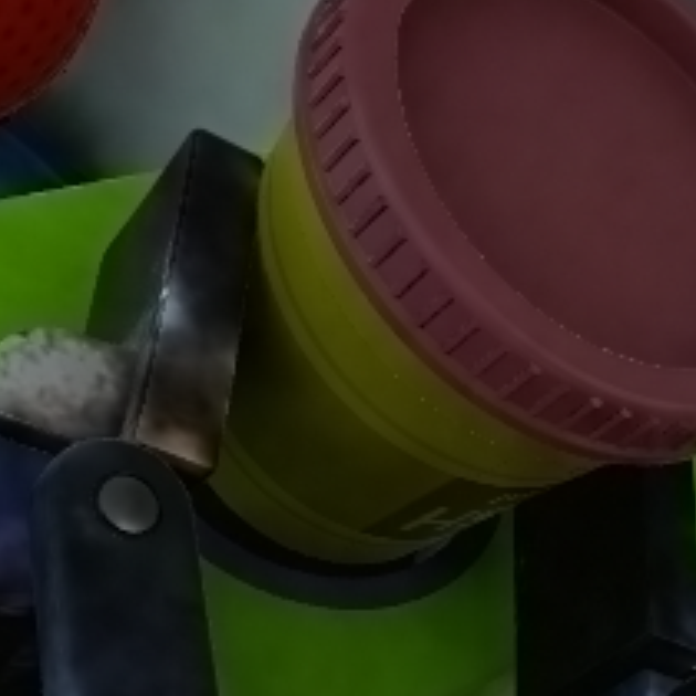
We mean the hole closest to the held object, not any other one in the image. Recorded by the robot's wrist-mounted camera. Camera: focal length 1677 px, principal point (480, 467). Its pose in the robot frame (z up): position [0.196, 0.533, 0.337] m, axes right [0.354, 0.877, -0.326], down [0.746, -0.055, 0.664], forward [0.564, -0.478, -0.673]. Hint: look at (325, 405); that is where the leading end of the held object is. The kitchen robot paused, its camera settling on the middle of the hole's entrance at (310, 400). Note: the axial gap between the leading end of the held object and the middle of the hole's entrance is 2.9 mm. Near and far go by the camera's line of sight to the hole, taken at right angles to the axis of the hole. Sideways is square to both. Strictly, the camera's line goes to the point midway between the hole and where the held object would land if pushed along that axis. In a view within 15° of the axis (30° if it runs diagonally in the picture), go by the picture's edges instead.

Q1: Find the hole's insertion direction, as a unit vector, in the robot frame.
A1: [0.60, -0.80, 0.00]

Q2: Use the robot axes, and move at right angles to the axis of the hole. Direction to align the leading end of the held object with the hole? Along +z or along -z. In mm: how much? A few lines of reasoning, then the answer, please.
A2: Move right ≈ -1.6 mm, along [0.80, 0.60, 0.10]
Move to the far side ≈ 1.7 mm, along [0.08, 0.06, -1.00]
z: -1.6 × 0.1 + 1.7 × -1.0 = -1.9 mm
Answer: -z, 1.9 mm

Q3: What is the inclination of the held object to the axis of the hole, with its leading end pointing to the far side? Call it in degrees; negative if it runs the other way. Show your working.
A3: If it were straight, the held object would be seen about 42° from end-on
It's seen about 40° from end-on
Its tail end leans 42 - 40 = 2° to the near side, so its leading end points to the far side
Answer: 2

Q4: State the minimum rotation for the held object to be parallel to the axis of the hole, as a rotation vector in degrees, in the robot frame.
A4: [-3, -2, 5]

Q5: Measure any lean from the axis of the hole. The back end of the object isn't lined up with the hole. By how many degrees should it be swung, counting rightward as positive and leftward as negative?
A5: -5°

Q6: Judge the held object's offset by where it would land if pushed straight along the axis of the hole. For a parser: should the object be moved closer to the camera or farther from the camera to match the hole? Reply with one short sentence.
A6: It should be moved farther from the camera.

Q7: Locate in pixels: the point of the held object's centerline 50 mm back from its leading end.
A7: (607, 149)

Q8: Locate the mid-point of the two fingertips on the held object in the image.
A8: (413, 281)

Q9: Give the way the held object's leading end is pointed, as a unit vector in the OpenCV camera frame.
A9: [-0.54, 0.40, 0.74]

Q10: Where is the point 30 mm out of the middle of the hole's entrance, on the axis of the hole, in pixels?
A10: (441, 236)

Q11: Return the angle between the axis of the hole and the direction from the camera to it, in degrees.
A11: 42°

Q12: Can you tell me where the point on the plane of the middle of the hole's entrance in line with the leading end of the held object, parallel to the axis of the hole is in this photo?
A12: (314, 419)

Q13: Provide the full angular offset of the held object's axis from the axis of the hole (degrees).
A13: 6°
